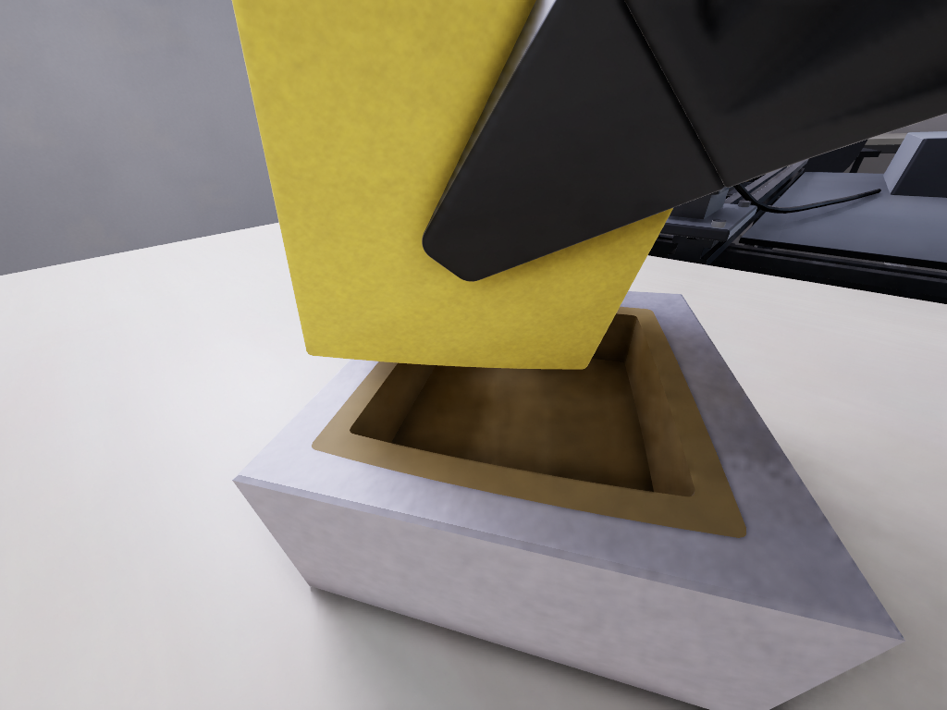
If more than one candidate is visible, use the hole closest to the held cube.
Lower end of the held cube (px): (450,291)
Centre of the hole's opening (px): (522,362)
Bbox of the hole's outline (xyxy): [341, 300, 702, 503]
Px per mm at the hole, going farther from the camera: 2.4
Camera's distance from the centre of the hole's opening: 8.3 cm
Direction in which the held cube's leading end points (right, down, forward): [-0.16, 0.74, 0.65]
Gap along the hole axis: 11 mm
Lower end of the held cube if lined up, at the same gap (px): (524,322)
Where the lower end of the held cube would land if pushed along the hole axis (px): (453,326)
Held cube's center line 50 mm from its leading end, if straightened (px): (429,52)
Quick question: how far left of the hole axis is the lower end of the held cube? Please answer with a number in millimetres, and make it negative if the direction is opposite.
19
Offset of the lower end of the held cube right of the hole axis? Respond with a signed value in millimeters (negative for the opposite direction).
-19
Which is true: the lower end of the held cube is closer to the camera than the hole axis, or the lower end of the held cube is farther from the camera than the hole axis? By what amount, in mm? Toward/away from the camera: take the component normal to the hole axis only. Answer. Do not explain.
Farther, 19 mm
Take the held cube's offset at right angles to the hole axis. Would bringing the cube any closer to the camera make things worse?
No
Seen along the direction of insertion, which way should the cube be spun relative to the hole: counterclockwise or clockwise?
It should be spun clockwise.
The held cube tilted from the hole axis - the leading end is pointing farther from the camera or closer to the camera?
Farther
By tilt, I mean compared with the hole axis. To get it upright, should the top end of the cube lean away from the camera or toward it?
away
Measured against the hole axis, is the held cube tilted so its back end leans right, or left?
Right
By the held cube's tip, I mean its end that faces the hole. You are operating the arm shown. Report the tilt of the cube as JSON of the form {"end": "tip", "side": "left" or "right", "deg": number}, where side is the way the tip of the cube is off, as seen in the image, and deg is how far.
{"end": "tip", "side": "left", "deg": 12}
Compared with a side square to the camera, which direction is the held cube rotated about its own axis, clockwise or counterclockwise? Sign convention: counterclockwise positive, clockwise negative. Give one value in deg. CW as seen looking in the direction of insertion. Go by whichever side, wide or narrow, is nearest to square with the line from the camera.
7
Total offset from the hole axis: 27 mm
